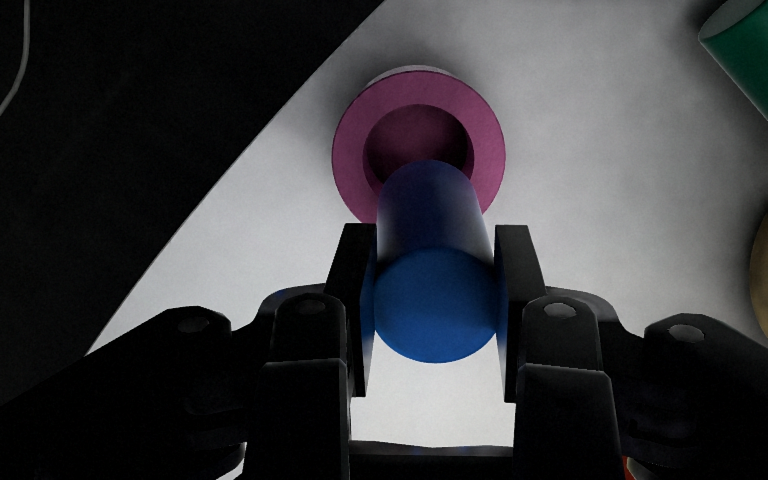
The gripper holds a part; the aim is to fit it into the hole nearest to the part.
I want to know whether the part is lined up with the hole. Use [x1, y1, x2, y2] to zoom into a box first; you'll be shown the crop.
[300, 0, 660, 360]
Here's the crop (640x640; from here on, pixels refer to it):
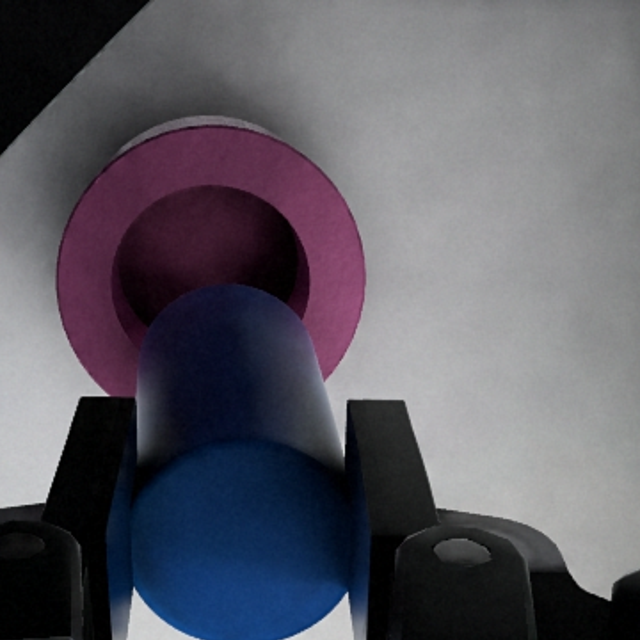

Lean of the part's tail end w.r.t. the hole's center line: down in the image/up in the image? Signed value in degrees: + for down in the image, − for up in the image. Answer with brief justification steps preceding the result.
Leading end at (226,365)
50 mm back along its center line: (235,506)
If it were straight, that would be at (239,456)
The difference has a component of 51.9 px down in the image
At about 7.37 px/mm, that's 51.9 / 7.37 = 7.0 mm
Its tail end leans asin(7.0 / 50) = 8° that way, so its leading end points up in the image
So: +8

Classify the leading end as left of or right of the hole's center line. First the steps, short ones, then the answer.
Leading end at (226,365), hole at (210,284)
Gap along the axis ≈ 7.3 mm
Pushed straight in, it lands at (225,356)
Its miss has a component of 16.1 px right
Scale that way ≈ 5.86 px/mm
Offset = 16.1 / 5.86 = 2.7 mm
So: right

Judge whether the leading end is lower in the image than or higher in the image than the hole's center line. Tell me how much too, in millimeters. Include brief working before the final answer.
Leading end at (226,365), hole at (210,284)
Gap along the axis ≈ 7.3 mm
Pushed straight in, it lands at (225,356)
Its miss has a component of 71.6 px down in the image
Scale that way ≈ 5.77 px/mm
Offset = 71.6 / 5.77 = 12.4 mm
So: lower, 12.4 mm

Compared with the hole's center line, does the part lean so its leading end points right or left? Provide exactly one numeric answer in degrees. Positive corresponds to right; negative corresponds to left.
0

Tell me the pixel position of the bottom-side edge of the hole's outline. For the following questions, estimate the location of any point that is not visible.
(208,381)

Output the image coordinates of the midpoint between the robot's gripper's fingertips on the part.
(241,465)

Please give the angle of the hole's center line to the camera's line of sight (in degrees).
10°

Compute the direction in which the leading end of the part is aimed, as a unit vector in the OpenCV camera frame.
[0.03, -0.41, 0.91]

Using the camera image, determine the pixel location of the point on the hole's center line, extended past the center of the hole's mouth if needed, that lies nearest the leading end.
(211,291)
